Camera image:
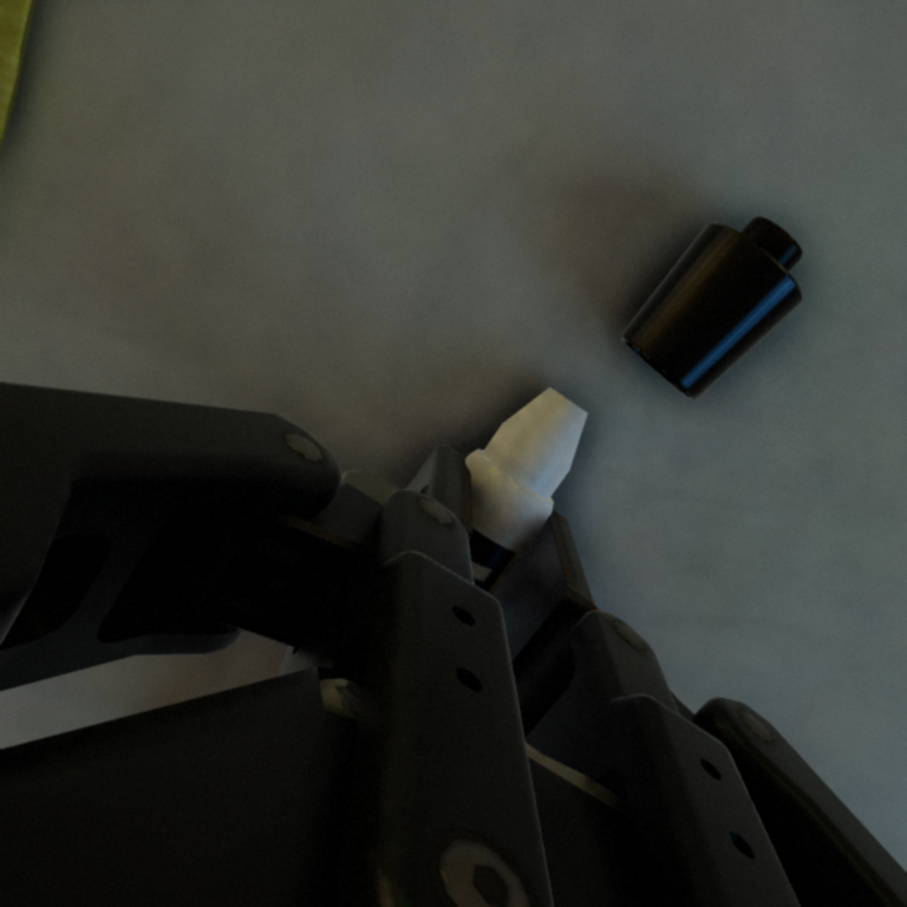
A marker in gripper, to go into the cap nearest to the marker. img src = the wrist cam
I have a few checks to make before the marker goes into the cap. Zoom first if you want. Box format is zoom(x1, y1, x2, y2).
zoom(370, 190, 750, 570)
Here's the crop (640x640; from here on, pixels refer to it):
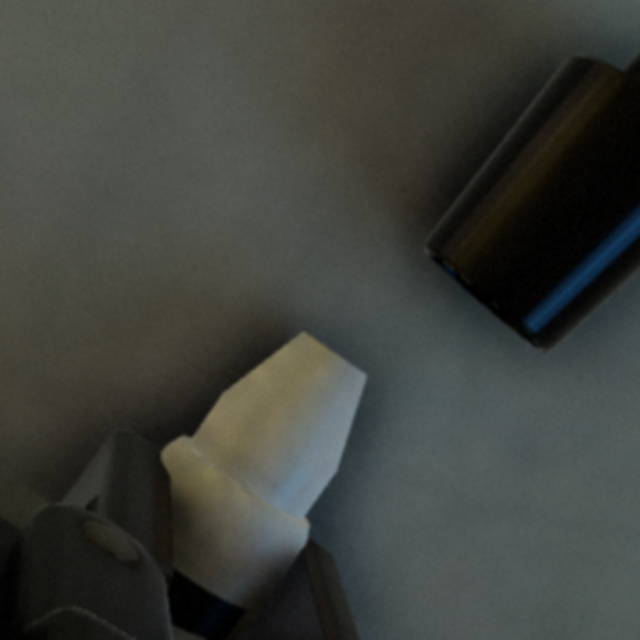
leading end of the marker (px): (335,353)
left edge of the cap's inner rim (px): (427,251)
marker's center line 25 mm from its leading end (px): (198,546)
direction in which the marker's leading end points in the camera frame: [0.56, -0.82, -0.14]
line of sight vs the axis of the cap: 87°
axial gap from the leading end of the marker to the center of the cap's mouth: 13.7 mm
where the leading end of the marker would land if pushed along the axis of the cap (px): (426,251)
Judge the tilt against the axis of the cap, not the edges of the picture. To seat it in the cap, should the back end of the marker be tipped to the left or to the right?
left
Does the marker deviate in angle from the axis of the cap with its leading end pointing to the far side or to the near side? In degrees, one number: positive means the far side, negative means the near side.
3
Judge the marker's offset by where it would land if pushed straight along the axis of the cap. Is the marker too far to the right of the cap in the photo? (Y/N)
N
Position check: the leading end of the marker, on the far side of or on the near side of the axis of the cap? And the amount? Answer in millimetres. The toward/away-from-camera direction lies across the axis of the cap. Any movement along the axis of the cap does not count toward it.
Can't tell exactly from this view: somewhere between 9.0 mm to the near side and 5.0 mm to the far side. I'd look again from closer, or from another side.
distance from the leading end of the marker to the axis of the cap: 7.8 mm
